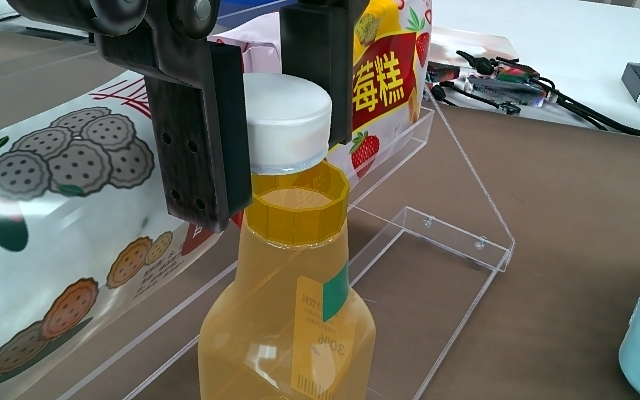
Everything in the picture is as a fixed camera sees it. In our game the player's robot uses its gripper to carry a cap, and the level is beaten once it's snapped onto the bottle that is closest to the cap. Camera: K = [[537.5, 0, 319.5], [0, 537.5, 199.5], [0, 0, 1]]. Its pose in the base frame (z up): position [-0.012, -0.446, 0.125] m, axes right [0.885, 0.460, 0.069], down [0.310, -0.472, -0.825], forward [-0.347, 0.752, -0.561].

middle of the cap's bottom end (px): (267, 143)
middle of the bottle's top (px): (297, 181)
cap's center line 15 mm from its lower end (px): (269, 100)
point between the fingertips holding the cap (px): (271, 177)
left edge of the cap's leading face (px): (205, 140)
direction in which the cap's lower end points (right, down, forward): [-0.09, 0.83, 0.56]
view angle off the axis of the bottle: 58 degrees
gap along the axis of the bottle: 7 mm
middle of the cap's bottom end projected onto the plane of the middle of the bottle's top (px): (267, 164)
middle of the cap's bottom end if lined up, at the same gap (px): (298, 160)
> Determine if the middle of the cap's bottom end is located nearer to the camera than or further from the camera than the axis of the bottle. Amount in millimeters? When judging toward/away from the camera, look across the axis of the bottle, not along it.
further, 10 mm
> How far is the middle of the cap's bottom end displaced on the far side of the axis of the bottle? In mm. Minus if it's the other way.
10
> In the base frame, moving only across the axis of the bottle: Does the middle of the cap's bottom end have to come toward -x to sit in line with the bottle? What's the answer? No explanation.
no
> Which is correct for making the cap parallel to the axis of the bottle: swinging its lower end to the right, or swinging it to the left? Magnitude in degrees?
right, 1 degree
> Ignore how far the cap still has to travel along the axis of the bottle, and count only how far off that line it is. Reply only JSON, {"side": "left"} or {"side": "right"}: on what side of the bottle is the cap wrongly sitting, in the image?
{"side": "left"}
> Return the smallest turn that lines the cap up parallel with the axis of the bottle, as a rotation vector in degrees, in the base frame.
[1, -1, 0]
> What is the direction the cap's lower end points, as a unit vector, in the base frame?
[-0.01, -0.01, -1.00]
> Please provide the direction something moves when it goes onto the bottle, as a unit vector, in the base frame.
[0.00, 0.00, -1.00]
